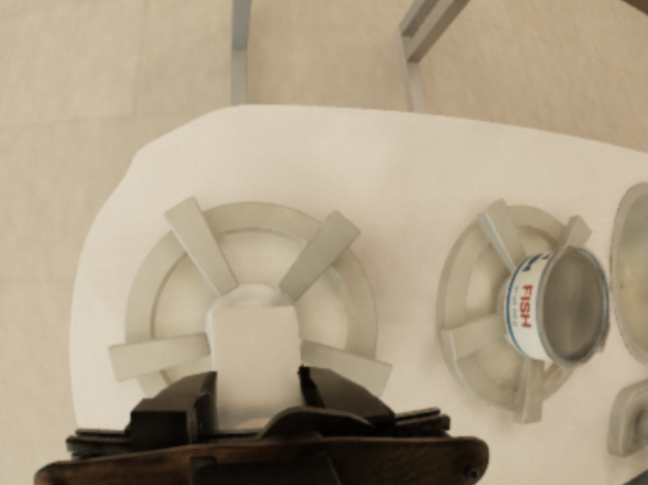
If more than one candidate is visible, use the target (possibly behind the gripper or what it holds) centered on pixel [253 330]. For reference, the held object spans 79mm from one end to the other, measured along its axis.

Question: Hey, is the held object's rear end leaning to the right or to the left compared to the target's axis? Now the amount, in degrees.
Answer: 1 degree left
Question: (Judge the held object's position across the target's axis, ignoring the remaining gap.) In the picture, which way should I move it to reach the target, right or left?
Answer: right
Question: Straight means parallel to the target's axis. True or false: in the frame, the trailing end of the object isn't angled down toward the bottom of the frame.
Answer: False
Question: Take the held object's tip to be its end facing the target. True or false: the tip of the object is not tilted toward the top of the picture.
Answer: False
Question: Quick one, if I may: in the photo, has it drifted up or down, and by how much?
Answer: Down, 4.3 mm
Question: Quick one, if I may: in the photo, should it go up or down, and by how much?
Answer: Up, 4.3 mm
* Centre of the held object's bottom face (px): (253, 344)
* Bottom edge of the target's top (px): (253, 364)
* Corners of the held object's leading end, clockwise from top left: (209, 309), (295, 305), (294, 375), (215, 378)
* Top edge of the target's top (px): (253, 295)
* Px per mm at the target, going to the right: 2.0
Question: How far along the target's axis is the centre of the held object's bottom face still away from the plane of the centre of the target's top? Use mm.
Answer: Can't tell exactly from nearly end-on: about 19 to 40 mm. A look from the side would settle it.
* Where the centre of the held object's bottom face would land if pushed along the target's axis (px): (250, 338)
